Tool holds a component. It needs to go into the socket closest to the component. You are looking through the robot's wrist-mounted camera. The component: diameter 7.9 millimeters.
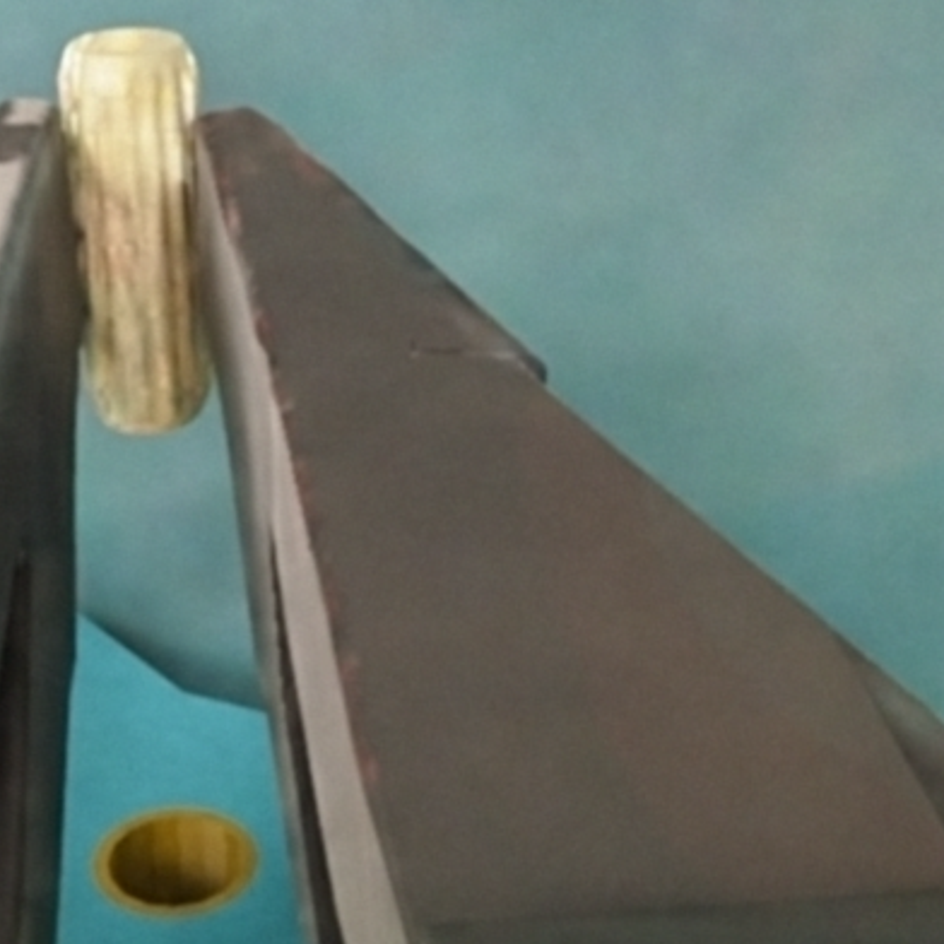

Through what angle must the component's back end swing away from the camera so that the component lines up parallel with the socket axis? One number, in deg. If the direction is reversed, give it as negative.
5
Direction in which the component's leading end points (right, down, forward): [0.06, 0.93, 0.37]
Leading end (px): x=151, y=409
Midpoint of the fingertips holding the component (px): x=152, y=339
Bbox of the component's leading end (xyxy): [90, 381, 213, 439]
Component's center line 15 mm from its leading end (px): x=135, y=184
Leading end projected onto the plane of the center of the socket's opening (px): x=180, y=860
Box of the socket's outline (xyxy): [108, 817, 242, 906]
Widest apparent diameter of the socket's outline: 135 px
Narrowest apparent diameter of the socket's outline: 88 px

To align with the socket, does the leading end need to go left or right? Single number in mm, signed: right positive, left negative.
-0.3

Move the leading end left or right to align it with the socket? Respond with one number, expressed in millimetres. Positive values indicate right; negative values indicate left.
-0.3
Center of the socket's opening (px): x=175, y=859
